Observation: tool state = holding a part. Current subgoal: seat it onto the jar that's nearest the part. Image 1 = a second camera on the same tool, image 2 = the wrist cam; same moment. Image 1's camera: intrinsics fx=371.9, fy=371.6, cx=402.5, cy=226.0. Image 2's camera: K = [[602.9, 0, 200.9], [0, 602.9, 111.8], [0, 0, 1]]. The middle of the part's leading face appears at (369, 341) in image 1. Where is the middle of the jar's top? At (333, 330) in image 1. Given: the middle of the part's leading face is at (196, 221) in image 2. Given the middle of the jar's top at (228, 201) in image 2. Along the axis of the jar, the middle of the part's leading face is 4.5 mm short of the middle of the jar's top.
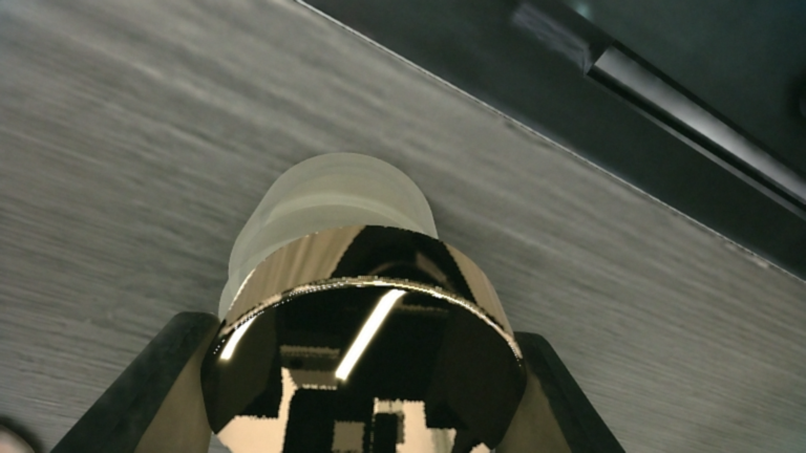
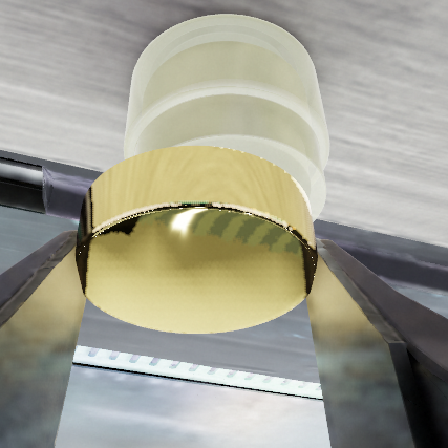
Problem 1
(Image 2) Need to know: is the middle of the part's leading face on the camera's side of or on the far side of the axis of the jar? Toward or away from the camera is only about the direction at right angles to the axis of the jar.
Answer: far side
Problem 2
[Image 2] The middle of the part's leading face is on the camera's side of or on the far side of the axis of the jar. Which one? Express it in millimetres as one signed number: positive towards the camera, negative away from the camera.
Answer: -2
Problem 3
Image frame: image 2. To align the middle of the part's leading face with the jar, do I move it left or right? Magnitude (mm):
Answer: right, 8 mm
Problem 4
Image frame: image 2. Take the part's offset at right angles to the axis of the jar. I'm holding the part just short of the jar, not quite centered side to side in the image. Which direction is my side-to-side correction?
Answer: Rightward.
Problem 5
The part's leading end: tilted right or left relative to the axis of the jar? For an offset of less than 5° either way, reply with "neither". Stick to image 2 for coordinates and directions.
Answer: neither
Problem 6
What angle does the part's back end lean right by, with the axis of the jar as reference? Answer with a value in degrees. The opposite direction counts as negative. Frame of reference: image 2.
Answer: -0.1
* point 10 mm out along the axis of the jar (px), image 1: (327, 367)
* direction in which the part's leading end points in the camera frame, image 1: [-0.05, -0.49, 0.87]
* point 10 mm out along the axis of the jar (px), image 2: (229, 236)
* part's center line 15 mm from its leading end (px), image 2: (195, 276)
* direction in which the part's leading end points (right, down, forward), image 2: [0.00, -0.70, 0.71]
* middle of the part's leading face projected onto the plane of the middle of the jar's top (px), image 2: (196, 206)
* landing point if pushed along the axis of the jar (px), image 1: (370, 325)
